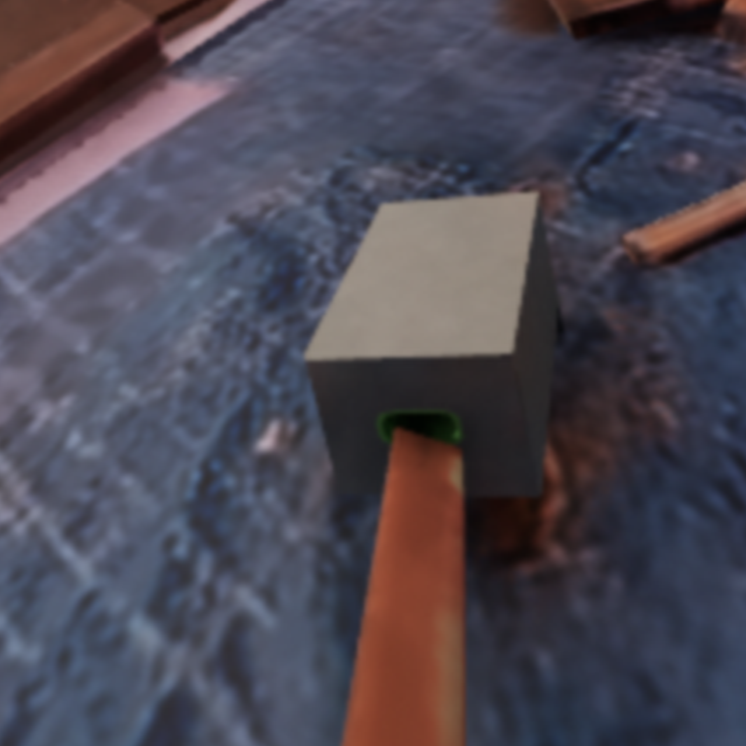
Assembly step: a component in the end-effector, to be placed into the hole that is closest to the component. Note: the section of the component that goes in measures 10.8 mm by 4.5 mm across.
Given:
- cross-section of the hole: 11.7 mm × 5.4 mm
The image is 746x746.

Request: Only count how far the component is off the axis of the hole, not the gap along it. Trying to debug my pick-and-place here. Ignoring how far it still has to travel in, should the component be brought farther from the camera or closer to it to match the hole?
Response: Farther

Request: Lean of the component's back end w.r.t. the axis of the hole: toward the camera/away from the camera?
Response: toward

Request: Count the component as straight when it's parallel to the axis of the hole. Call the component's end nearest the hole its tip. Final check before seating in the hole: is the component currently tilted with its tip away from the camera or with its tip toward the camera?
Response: It is tilted with its tip 15.4° away from the camera.

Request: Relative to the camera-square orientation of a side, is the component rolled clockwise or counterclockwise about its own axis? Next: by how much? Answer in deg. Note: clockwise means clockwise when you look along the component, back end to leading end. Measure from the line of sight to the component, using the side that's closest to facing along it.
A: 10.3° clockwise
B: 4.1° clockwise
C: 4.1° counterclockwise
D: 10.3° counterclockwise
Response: A

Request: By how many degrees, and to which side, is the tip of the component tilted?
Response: 4.6° to the left

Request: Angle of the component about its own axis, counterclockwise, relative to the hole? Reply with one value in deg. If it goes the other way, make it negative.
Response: -25.3

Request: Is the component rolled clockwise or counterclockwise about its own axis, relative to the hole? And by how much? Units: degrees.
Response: 25.3° clockwise

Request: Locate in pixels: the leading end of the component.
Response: [428, 439]

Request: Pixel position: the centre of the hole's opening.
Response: [418, 428]

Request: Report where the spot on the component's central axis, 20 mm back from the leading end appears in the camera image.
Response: [419, 524]

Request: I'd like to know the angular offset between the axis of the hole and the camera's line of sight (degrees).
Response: 42.9

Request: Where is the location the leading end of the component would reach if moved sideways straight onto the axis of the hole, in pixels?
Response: [412, 451]

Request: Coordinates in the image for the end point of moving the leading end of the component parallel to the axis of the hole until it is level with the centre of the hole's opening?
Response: [434, 416]
